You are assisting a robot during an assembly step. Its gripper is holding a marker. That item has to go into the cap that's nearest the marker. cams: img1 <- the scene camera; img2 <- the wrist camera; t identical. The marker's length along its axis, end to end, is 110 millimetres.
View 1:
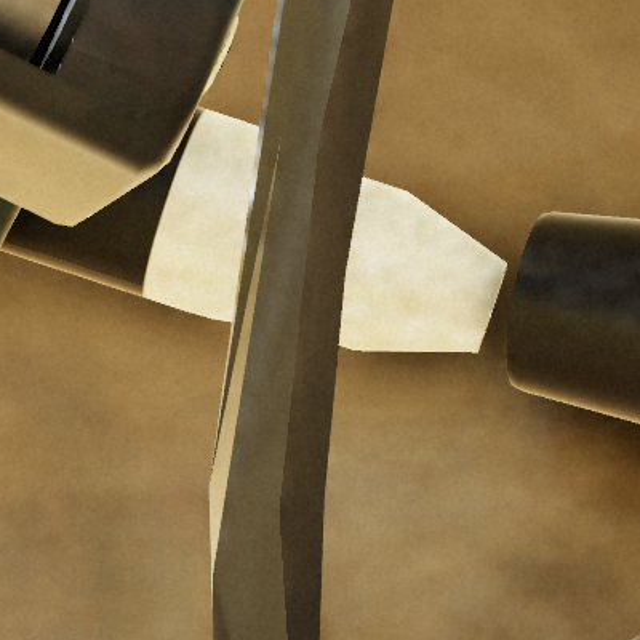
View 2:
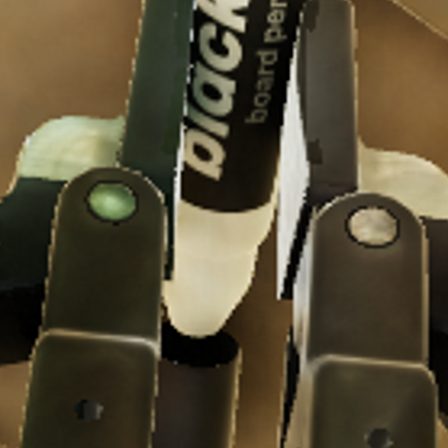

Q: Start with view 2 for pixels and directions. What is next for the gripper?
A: Tilt the marker's rear end 14 degrees further from the camera, pivoting on its leading end. Move the marker 2 mm nearer to the camera. Then slide it straight in.
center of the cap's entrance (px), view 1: x=532, y=300
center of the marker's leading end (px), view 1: x=492, y=307
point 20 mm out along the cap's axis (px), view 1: x=306, y=259
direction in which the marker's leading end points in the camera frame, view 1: [0.94, 0.31, -0.17]
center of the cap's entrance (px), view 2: x=191, y=344
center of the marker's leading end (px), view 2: x=196, y=319
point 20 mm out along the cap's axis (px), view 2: x=211, y=233
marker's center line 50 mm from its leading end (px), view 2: x=241, y=54
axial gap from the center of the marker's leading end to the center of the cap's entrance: 4 mm
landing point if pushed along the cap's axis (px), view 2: x=192, y=338
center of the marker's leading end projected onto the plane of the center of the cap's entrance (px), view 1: x=533, y=315
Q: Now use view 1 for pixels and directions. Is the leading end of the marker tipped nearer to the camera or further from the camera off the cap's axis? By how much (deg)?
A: further, 11 degrees
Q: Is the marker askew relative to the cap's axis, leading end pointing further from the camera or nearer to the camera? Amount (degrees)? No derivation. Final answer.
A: further, 11 degrees
